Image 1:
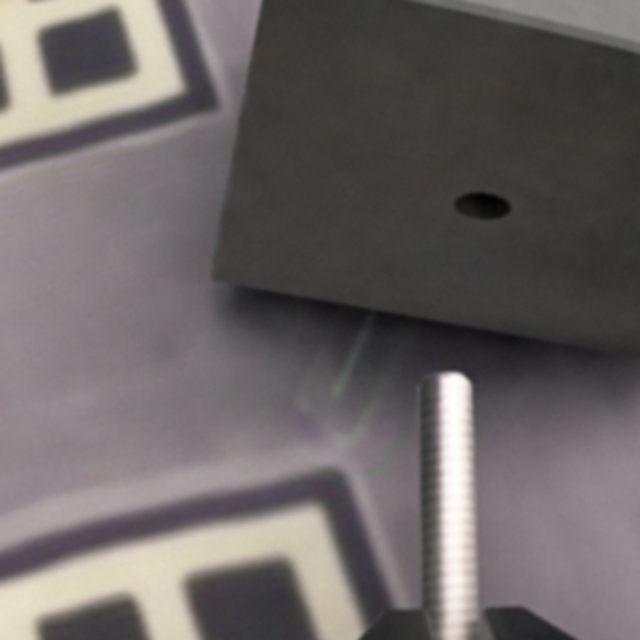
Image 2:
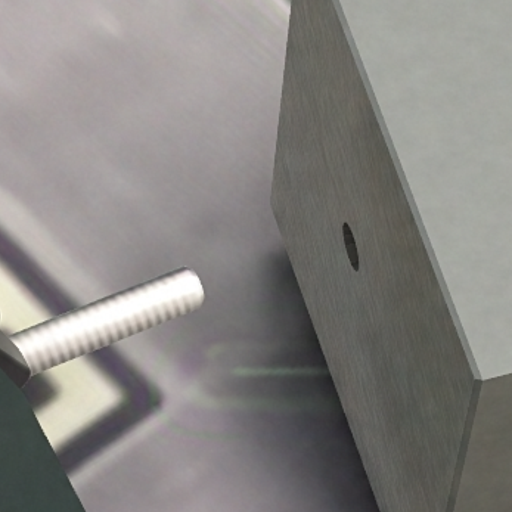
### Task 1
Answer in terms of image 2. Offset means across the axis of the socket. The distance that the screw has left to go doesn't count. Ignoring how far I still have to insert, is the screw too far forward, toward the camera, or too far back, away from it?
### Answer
It's too far back.
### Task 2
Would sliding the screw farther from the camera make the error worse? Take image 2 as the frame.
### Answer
Yes
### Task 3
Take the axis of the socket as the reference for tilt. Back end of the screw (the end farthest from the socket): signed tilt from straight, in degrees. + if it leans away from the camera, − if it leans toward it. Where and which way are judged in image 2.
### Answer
-1.8°
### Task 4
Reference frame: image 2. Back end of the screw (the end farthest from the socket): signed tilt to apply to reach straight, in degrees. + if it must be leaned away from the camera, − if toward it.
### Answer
1.8°
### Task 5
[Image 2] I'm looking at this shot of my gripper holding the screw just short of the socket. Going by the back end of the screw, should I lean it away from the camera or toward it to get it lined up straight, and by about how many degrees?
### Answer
Away from the camera, 1.8°
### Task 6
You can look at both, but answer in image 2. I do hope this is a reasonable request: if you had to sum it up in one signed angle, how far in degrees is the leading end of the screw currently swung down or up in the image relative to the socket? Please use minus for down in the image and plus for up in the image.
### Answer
+7.6°
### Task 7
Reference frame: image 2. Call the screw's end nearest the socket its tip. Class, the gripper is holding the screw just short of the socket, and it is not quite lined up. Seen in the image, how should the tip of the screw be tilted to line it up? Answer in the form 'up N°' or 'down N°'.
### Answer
down 7.6°
